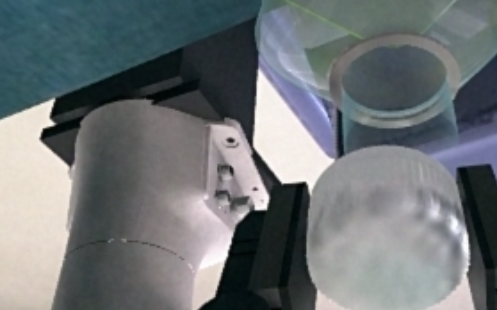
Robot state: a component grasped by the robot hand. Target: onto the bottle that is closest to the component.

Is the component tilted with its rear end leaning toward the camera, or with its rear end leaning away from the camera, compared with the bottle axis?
Toward

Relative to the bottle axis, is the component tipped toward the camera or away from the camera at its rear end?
Toward

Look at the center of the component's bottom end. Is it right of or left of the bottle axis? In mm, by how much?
Left, 5 mm

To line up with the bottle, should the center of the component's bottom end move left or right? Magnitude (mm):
Right, 5 mm
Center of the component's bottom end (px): [385, 206]
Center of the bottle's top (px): [394, 85]
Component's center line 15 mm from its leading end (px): [387, 255]
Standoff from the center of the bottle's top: 35 mm
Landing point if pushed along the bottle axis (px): [375, 88]
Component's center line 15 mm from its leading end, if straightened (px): [390, 268]
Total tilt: 16 degrees
